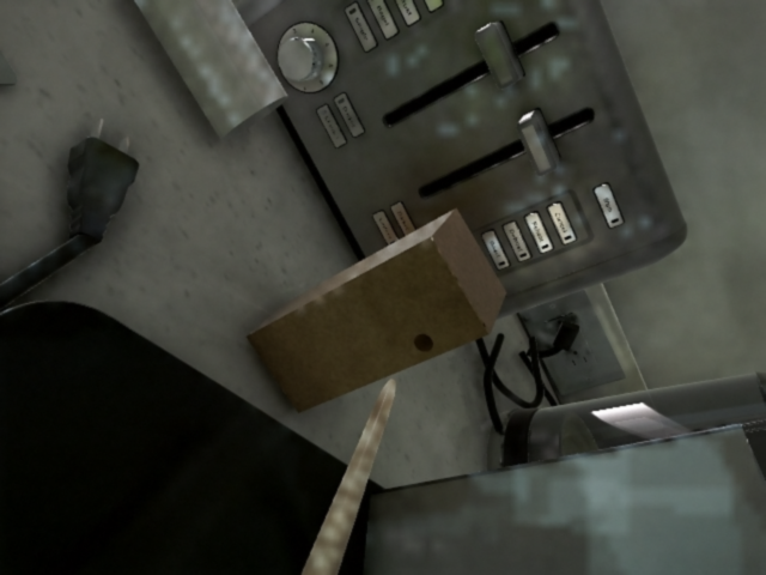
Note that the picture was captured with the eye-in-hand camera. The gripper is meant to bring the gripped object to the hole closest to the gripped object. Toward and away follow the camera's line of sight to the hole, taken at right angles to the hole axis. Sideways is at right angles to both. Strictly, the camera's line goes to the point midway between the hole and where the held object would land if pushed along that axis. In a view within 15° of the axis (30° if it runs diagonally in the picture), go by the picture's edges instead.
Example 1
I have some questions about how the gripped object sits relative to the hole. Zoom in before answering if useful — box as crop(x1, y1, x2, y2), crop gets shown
crop(340, 300, 460, 420)
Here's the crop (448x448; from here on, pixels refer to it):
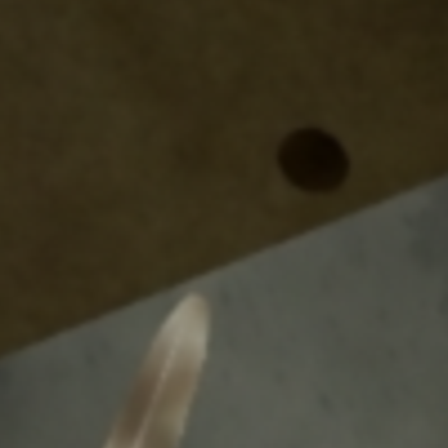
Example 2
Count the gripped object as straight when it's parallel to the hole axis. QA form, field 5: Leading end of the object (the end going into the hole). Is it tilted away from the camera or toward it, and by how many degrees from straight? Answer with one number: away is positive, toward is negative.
19°
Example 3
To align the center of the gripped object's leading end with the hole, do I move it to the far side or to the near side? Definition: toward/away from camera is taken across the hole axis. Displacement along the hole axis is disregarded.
near side
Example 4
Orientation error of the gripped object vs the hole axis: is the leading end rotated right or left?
left
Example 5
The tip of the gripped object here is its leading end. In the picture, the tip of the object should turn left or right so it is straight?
right
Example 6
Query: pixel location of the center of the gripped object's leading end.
[196, 304]
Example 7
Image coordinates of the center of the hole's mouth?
[312, 160]
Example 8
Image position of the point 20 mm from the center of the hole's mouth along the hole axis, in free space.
[260, 246]
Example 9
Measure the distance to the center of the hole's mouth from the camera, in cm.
24.6 cm
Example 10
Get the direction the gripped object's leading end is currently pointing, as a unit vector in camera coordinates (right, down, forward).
[0.13, -0.15, 0.98]
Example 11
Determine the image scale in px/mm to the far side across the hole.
7.3
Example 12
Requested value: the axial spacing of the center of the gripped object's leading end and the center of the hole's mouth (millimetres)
30.0
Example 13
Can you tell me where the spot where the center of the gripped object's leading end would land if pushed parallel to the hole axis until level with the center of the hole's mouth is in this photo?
[280, 170]
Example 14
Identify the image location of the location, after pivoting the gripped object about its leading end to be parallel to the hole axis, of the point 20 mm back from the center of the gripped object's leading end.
[127, 413]
